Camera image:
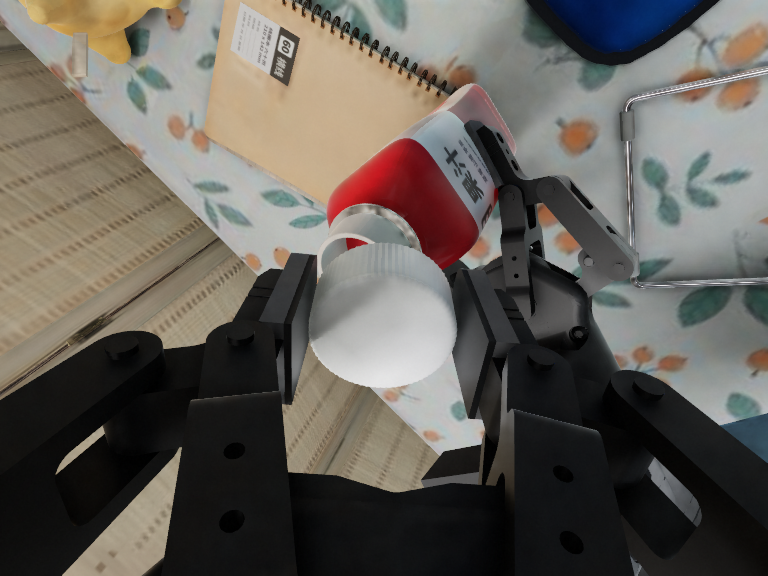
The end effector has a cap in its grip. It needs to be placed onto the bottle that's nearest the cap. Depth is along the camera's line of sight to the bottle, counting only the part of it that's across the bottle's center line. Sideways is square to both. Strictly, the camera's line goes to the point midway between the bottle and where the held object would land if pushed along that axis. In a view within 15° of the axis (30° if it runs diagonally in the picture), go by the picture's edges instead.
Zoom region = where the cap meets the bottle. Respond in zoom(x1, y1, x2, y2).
zoom(220, 160, 540, 480)
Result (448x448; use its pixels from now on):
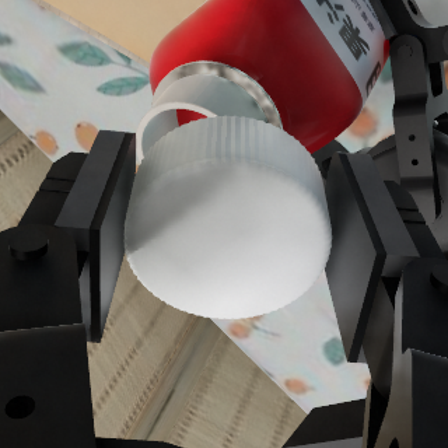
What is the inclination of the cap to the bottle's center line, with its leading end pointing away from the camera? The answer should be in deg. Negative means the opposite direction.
11.3
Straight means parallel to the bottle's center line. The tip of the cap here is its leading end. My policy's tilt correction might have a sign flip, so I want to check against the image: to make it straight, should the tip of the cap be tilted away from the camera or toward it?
The tip should be tilted toward the camera.
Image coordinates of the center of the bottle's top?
[190, 159]
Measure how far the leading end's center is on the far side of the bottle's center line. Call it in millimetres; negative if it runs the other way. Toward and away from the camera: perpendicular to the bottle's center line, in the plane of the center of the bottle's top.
-18.3
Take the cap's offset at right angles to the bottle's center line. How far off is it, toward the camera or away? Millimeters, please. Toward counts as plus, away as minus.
+18.3 mm
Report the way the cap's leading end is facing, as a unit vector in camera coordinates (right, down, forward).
[0.01, -0.57, 0.82]
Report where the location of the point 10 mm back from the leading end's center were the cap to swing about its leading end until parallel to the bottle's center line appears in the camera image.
[210, 226]
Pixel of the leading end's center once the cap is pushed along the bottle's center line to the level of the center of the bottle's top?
[264, 143]
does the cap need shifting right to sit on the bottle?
no
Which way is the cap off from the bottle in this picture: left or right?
right
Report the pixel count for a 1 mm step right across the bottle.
3.8
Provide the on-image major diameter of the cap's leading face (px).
191
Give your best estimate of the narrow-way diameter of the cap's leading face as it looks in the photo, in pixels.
154
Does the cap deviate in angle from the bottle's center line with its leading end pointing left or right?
left
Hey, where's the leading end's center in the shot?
[228, 198]
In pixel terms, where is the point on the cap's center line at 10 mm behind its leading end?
[227, 228]
